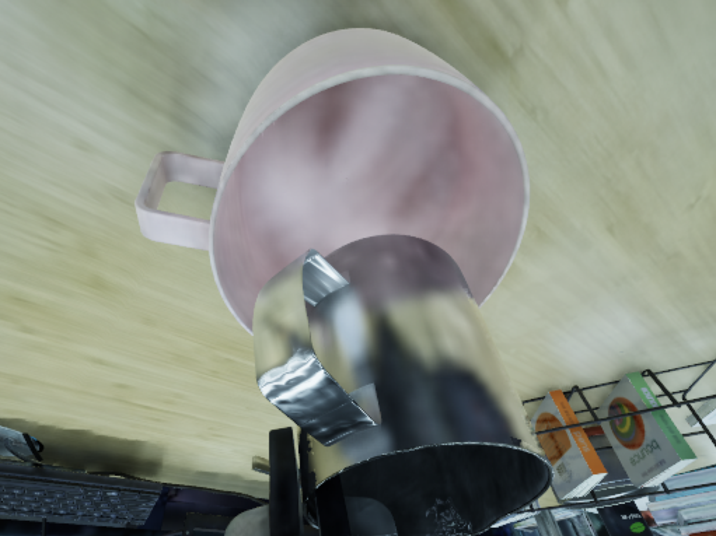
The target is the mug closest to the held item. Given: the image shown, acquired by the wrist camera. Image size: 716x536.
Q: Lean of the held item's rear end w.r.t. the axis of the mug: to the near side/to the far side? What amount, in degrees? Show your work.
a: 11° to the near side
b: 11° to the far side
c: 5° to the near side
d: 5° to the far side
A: Leading end at [374, 319]
50 mm back along its center line: [397, 409]
If it were straight, that would be at [394, 416]
The difference has a component of 6.1 px to the near side
At about 1.41 px/mm, that's 6.1 / 1.41 = 4.3 mm
Its rear end leans asin(4.3 / 50) = 5° that way, so its leading end points to the far side
Answer: c
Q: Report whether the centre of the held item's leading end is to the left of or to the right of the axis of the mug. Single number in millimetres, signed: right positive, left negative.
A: 0.4
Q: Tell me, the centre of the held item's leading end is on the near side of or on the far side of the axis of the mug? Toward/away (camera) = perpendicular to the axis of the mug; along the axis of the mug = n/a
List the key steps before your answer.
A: Leading end at [374, 319], mug at [363, 272]
Gap along the axis ≈ 11.7 mm
Pushed straight in, it lands at [370, 301]
Its miss has a component of 29.7 px to the far side
Scale that way ≈ 1.84 px/mm
Offset = 29.7 / 1.84 = 16.1 mm
Answer: far side
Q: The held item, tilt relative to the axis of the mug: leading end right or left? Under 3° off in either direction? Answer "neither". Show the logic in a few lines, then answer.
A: Leading end at [374, 319]
50 mm back along its center line: [397, 409]
If it were straight, that would be at [394, 416]
The difference has a component of 3.4 px right
At about 2.91 px/mm, that's 3.4 / 2.91 = 1.2 mm
Its rear end leans asin(1.2 / 50) = 1° that way, so its leading end points left
Answer: neither
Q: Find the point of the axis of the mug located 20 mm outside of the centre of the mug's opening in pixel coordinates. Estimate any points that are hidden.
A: [370, 304]
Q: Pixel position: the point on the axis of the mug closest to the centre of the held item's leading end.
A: [367, 290]
